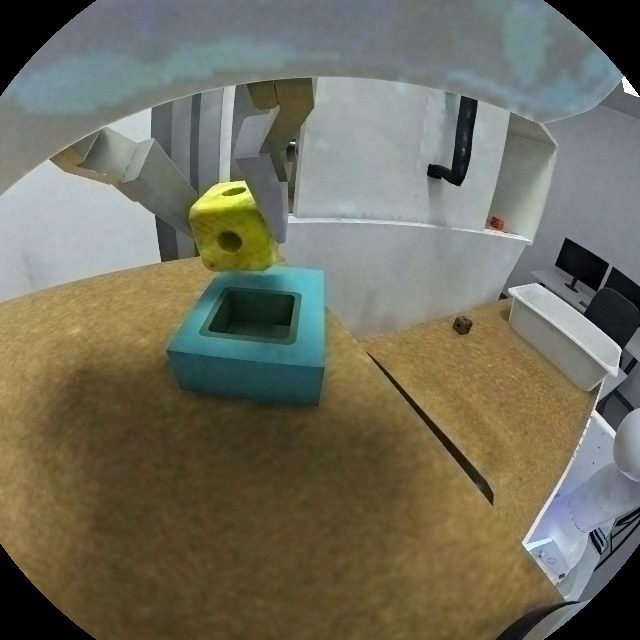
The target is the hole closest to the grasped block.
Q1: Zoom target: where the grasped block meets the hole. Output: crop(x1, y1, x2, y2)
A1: crop(130, 160, 400, 430)
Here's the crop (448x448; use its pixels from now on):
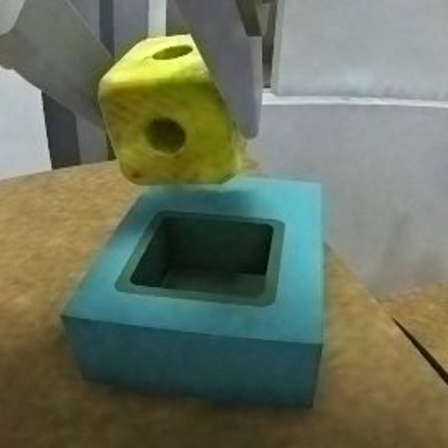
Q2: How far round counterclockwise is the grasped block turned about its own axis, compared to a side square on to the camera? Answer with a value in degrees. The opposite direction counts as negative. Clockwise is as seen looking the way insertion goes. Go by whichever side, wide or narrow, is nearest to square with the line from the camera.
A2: -21
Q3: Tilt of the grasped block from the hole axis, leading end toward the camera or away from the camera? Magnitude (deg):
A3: 10° away
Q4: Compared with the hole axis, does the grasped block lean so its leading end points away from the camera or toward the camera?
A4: Away
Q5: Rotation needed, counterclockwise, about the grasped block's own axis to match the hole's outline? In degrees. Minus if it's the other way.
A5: 1
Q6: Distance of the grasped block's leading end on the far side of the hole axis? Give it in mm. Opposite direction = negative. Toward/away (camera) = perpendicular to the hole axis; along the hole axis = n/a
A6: 24.7
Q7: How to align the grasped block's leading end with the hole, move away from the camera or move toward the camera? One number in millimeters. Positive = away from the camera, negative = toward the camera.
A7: -24.7
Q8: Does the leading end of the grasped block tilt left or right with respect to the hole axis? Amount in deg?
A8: 9° right
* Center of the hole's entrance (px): [206, 251]
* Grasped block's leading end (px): [192, 155]
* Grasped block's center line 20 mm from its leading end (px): [181, 101]
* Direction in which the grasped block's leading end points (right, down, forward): [0.01, 0.68, 0.74]
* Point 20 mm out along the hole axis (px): [204, 193]
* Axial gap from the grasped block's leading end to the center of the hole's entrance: 21.7 mm
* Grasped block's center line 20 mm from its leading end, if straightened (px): [192, 96]
